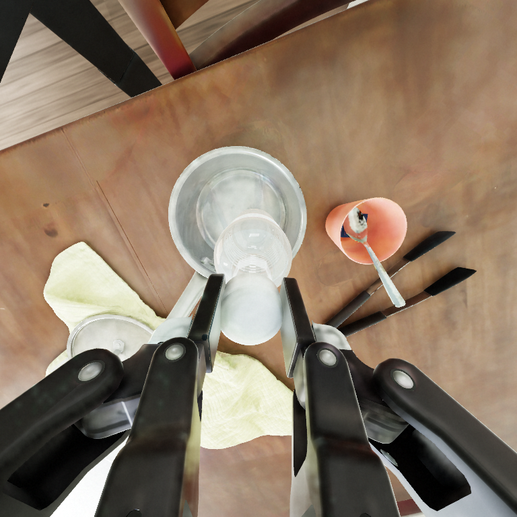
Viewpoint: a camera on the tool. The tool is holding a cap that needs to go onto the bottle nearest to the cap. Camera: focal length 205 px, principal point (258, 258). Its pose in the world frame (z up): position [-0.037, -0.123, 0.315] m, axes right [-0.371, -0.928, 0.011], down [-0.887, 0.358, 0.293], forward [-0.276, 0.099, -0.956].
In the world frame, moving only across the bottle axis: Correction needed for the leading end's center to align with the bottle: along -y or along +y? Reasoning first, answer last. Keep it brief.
Move right ≈ 0.3 mm, along [-0.42, -0.91, 0.00]
Move farther from the camera ≈ -1.6 mm, along [-0.91, 0.42, 0.00]
y: 0.3 × -0.91 + -1.6 × 0.42 = -0.9 mm
=> -y

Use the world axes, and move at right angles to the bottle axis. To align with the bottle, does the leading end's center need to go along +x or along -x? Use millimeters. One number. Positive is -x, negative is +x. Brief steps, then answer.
Move right ≈ 0.3 mm, along [-0.42, -0.91, 0.00]
Move farther from the camera ≈ -1.6 mm, along [-0.91, 0.42, 0.00]
x: 0.3 × -0.42 + -1.6 × -0.91 = 1.3 mm
=> -1.3

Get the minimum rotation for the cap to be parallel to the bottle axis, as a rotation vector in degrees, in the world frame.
[-1, -1, 0]

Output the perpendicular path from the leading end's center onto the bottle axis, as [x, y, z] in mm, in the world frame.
[1.3, -1.0, 0.0]

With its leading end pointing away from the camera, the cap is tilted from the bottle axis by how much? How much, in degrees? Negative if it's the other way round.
1

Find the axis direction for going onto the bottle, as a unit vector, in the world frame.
[0.00, 0.00, -1.00]

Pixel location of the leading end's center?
(250, 299)

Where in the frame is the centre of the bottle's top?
(251, 281)

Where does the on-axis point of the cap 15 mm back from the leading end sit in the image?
(250, 315)

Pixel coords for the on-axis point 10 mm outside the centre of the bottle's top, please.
(251, 288)

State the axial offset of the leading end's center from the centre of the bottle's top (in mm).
19.9 mm

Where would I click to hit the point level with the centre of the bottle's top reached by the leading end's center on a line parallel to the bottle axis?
(251, 283)
